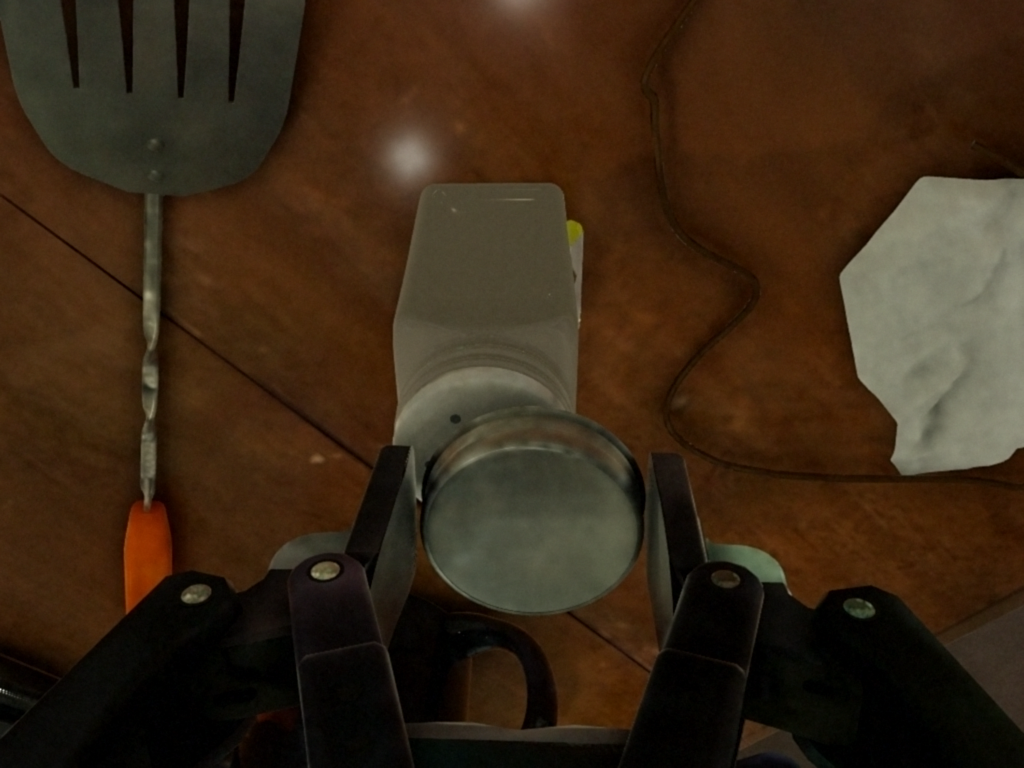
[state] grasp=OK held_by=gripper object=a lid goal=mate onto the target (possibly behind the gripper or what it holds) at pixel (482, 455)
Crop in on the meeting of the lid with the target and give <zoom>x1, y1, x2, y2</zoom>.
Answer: <zoom>310, 120, 870, 680</zoom>
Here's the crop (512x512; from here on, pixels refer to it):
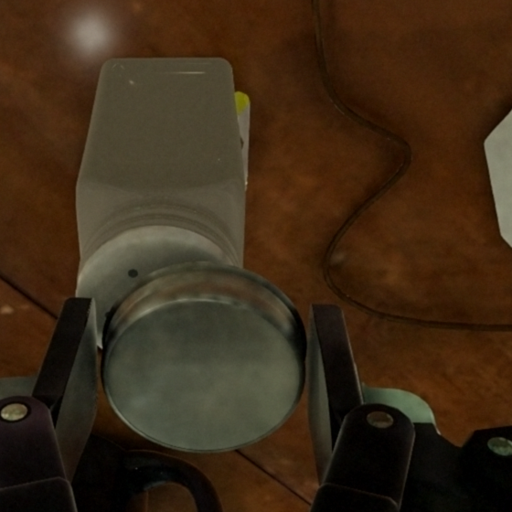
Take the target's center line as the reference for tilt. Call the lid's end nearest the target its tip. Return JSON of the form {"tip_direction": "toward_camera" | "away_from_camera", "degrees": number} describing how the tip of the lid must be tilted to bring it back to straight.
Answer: {"tip_direction": "toward_camera", "degrees": 2}
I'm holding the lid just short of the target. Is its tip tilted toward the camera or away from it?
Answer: Away from the camera.
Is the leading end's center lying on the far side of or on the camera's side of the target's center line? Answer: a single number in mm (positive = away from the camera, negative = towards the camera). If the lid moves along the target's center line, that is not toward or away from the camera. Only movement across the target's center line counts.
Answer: -1
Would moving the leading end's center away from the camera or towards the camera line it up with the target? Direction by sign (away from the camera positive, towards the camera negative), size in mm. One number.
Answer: 1
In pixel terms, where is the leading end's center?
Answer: [203, 346]
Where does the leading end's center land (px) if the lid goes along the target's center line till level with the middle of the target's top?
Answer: [203, 303]
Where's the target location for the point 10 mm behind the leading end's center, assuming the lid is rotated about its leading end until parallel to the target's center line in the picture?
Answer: [204, 377]
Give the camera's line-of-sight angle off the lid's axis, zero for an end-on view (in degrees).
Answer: 38 degrees
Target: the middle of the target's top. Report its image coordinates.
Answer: [158, 307]
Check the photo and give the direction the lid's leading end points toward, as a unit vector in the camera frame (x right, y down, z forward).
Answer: [0.04, -0.52, 0.85]
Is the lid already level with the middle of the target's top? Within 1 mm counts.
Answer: No
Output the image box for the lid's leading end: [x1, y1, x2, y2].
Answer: [102, 260, 306, 422]
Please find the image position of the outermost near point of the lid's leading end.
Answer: [208, 259]
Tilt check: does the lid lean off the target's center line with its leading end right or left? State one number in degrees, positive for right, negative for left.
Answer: 2
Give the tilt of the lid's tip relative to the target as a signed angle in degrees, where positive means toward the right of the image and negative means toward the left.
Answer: +2°
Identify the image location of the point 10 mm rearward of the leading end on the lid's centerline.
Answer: [202, 376]
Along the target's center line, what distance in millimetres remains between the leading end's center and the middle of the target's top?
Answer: 15 mm
